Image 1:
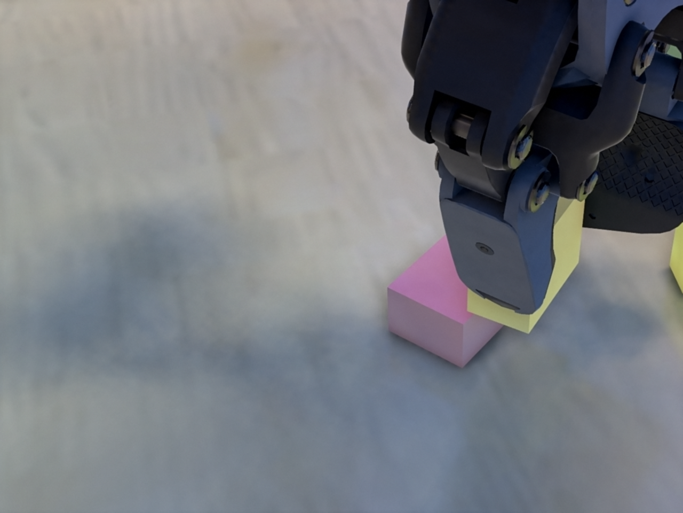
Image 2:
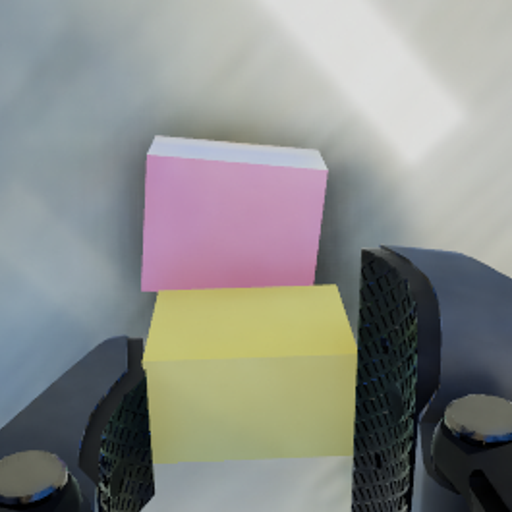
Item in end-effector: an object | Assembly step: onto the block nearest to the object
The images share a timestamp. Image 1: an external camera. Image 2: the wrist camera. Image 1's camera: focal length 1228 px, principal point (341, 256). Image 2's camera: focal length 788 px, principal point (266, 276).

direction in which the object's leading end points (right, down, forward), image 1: [0.05, 0.76, 0.65]
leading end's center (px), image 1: (523, 286)
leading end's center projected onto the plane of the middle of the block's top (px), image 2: (249, 328)
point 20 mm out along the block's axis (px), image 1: (458, 214)
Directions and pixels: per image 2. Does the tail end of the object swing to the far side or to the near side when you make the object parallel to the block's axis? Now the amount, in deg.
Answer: 0 deg
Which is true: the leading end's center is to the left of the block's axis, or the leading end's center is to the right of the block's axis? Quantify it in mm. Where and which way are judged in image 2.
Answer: 2.6 mm right
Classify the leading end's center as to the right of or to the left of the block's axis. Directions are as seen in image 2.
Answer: right
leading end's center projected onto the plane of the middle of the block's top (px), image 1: (523, 291)
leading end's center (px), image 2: (249, 332)
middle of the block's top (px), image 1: (457, 274)
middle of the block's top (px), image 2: (232, 231)
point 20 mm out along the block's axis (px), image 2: (231, 274)
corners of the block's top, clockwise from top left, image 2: (146, 153), (328, 169), (311, 304), (140, 291)
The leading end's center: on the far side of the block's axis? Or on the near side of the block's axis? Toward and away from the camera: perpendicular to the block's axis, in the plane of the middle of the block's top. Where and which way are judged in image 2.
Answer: far side
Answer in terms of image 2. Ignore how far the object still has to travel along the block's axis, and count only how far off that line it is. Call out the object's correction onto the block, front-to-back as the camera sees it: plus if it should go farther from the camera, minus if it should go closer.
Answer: -17.8 mm
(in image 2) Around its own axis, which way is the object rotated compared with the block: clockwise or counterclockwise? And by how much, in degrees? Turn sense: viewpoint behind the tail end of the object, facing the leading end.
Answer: 7 deg counterclockwise
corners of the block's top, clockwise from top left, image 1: (386, 287), (452, 227), (527, 261), (463, 324)
